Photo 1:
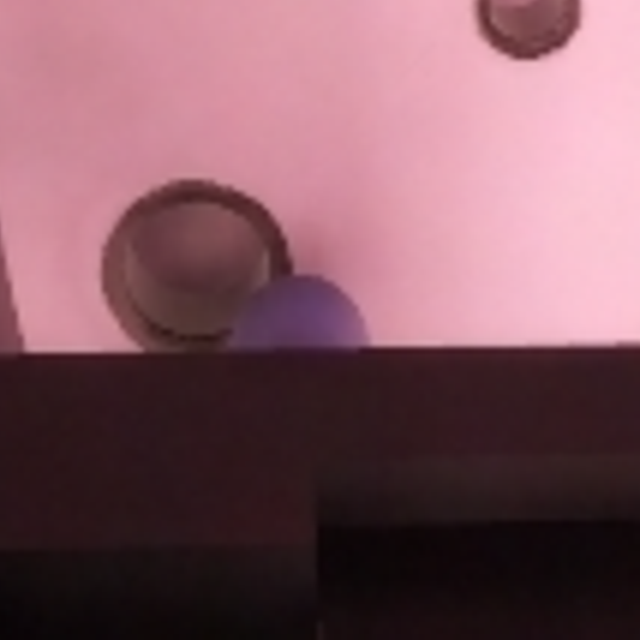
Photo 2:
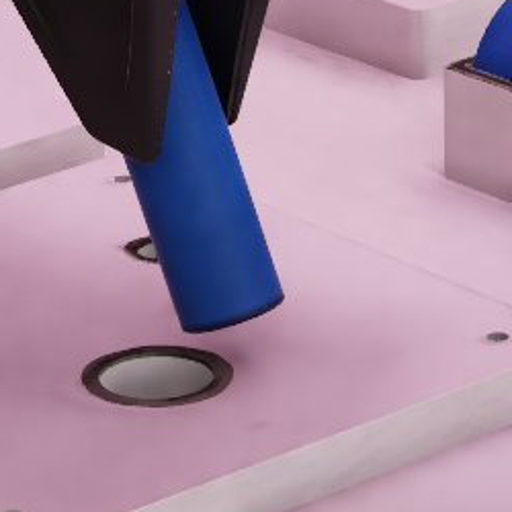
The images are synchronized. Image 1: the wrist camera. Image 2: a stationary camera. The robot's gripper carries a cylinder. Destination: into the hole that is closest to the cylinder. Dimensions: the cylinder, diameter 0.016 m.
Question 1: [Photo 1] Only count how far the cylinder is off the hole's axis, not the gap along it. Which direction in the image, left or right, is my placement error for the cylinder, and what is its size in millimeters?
Right, 11.7 mm
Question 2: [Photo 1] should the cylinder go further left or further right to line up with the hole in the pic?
further left
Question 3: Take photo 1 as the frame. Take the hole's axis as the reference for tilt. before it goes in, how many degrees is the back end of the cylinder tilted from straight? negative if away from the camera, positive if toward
+21°
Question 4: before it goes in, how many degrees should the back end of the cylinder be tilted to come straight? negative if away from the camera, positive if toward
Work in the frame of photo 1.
-21°
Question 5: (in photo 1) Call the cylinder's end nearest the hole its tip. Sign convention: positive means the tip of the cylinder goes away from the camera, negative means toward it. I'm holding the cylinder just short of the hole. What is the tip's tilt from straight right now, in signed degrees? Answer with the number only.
21
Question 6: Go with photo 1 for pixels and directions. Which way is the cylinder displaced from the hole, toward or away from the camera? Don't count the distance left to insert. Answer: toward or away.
away
